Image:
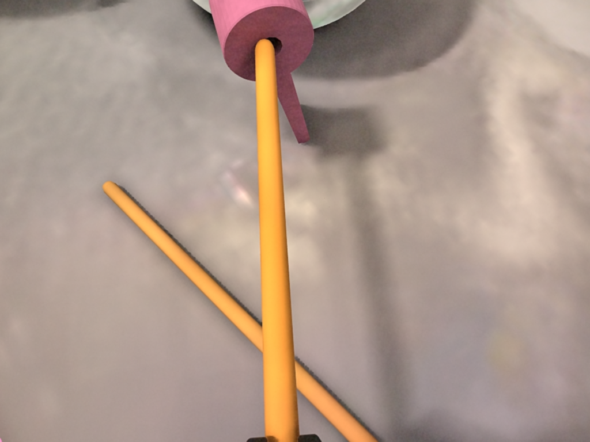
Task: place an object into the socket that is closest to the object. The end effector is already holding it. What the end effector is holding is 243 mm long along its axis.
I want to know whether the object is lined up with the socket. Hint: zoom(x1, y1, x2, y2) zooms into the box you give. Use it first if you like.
zoom(230, 10, 340, 120)
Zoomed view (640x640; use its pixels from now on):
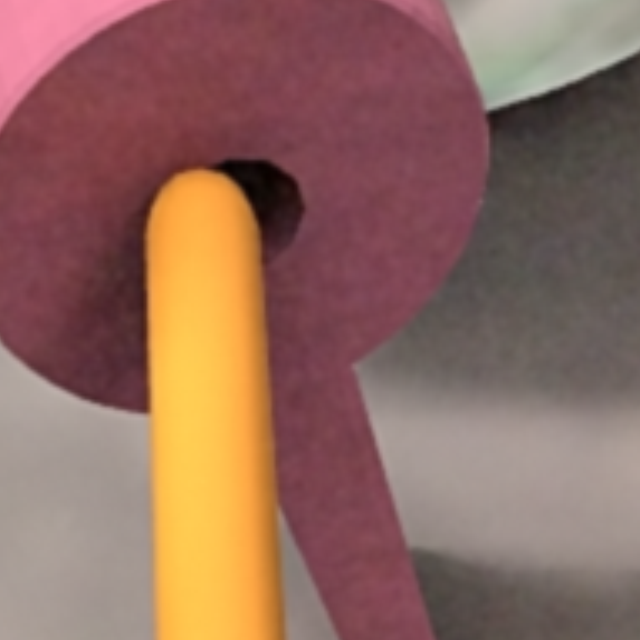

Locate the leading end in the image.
(201, 206)

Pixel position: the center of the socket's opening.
(232, 220)

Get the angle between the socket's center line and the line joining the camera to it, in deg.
45.4

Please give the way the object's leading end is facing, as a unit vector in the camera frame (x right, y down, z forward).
[-0.07, -0.92, 0.40]

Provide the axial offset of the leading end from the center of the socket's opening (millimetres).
1.7

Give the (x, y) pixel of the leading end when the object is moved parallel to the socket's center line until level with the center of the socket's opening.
(194, 185)

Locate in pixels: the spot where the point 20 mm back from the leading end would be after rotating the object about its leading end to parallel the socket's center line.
(290, 473)

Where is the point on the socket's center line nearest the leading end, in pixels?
(239, 241)

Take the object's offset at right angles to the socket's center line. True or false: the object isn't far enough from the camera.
True

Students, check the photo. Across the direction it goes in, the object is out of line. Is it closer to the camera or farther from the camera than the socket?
Closer

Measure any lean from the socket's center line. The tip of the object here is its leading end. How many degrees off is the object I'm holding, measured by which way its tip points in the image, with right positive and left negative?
11.4°

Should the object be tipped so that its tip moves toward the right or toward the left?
Its tip should move toward the left.

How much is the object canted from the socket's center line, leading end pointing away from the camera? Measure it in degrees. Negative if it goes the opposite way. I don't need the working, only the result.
+4.9

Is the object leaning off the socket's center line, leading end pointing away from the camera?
Yes

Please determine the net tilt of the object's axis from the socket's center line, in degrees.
12.4
